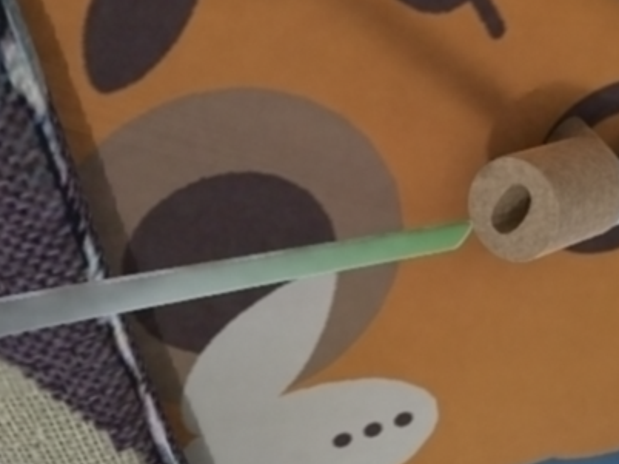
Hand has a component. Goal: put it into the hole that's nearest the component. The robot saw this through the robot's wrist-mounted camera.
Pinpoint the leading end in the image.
(462, 235)

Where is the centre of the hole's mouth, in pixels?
(511, 209)

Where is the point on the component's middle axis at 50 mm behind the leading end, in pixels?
(322, 261)

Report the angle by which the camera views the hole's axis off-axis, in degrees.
37°

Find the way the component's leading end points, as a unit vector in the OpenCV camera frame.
[0.67, -0.15, 0.73]

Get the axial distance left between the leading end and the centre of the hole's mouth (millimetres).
22.3 mm

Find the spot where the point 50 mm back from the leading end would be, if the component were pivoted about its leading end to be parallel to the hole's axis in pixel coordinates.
(308, 285)

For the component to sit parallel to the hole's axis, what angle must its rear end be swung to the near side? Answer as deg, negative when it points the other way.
-6

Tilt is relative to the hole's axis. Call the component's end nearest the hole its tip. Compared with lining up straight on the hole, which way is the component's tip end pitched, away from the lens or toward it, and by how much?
Away from the lens, 6°

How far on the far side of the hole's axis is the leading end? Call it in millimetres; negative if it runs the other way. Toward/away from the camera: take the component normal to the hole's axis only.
-1.6

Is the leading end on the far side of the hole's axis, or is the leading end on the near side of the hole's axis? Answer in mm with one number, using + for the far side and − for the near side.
-1.6

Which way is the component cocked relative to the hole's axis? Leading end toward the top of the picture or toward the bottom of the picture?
down
